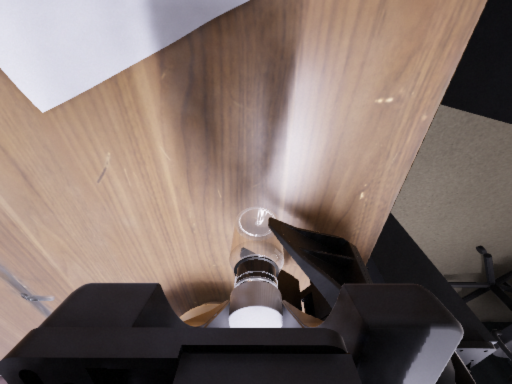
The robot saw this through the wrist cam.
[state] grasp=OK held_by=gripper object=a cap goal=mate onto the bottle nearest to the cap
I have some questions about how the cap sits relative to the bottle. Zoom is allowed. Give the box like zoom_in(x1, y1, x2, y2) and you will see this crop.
zoom_in(210, 230, 310, 330)
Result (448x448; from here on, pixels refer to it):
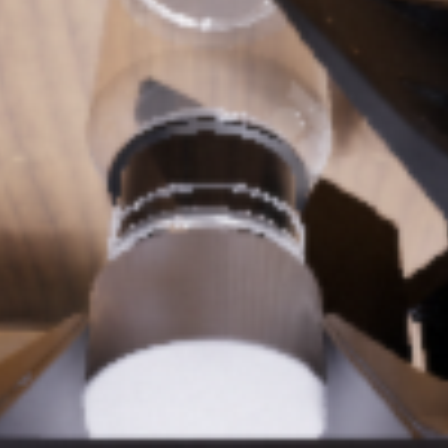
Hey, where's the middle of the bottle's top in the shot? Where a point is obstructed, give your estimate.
[206, 277]
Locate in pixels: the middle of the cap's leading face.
[210, 300]
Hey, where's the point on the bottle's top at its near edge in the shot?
[207, 216]
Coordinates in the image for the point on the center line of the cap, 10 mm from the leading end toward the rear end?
[211, 361]
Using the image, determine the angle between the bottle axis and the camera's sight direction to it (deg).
59
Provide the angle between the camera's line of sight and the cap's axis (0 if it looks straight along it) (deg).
57
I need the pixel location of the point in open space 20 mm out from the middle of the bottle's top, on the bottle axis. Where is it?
[204, 405]
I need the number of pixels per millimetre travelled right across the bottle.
6.0
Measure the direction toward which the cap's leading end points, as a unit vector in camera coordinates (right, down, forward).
[0.00, -0.50, 0.86]
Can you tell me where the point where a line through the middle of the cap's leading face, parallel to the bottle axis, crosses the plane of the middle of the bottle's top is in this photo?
[210, 278]
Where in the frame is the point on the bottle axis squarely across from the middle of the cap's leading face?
[206, 299]
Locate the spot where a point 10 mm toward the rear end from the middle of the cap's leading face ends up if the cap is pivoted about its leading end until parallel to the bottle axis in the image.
[209, 363]
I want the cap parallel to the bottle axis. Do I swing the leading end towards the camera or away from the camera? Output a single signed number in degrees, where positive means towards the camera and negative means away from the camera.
3
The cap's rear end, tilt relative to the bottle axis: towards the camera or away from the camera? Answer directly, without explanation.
towards
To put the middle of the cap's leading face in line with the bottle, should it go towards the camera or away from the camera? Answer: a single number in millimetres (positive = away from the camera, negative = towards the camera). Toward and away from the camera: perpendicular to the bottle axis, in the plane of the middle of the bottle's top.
-0.4
